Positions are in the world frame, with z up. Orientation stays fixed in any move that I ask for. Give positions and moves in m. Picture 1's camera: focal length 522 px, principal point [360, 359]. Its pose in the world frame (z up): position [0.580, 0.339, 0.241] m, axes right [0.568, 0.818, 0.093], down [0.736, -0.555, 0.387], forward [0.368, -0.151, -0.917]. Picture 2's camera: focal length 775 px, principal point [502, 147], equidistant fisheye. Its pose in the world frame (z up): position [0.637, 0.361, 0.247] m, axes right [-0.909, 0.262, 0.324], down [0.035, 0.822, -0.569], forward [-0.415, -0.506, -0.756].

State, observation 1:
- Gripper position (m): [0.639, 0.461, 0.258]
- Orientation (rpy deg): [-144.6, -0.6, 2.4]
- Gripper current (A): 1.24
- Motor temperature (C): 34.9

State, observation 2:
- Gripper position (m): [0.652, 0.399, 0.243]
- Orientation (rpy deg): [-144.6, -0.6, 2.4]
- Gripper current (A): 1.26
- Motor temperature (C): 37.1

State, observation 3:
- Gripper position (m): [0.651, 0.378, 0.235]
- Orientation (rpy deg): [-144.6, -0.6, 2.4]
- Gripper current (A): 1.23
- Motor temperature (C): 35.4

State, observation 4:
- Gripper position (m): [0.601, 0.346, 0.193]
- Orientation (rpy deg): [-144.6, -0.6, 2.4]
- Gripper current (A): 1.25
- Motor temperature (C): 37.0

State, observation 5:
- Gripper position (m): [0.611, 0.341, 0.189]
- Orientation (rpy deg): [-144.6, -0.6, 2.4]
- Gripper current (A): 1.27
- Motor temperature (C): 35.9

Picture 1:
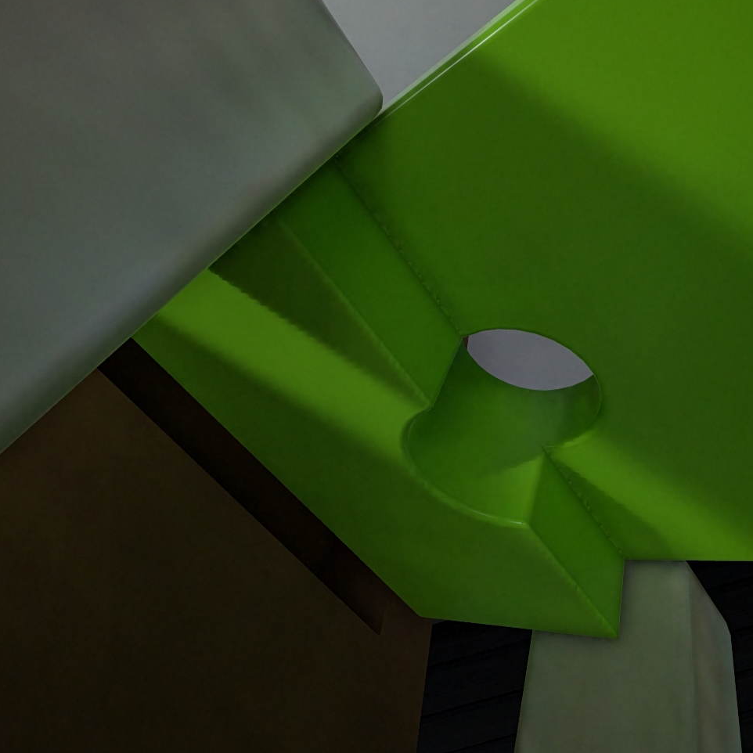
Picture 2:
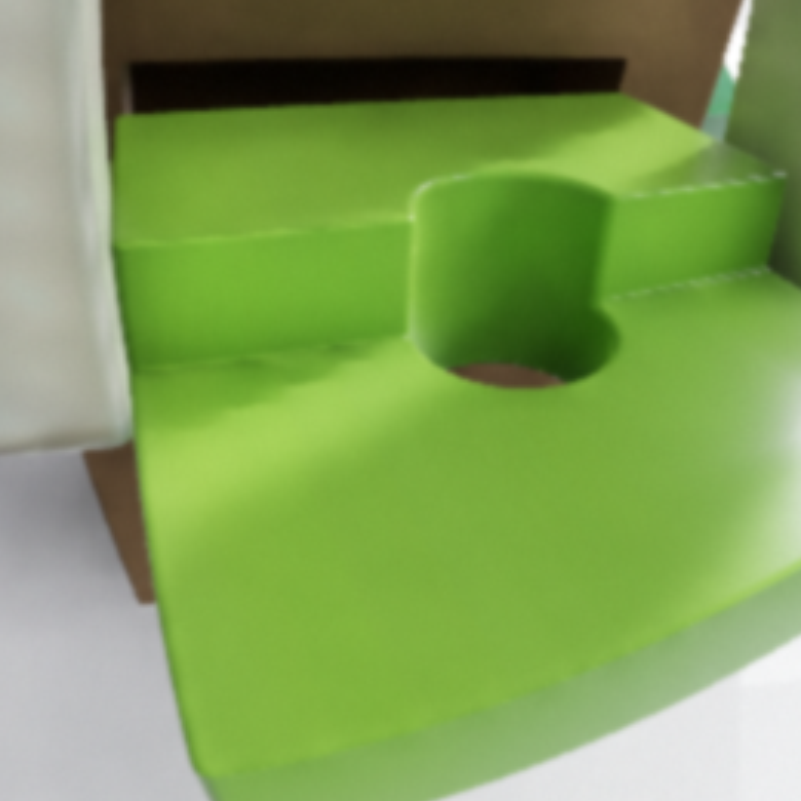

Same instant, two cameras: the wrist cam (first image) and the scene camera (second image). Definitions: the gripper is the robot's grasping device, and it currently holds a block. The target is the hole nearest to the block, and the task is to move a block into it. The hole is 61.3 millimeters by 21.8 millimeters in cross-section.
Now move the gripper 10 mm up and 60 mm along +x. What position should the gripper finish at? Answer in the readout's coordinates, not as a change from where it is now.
[0.671, 0.341, 0.199]
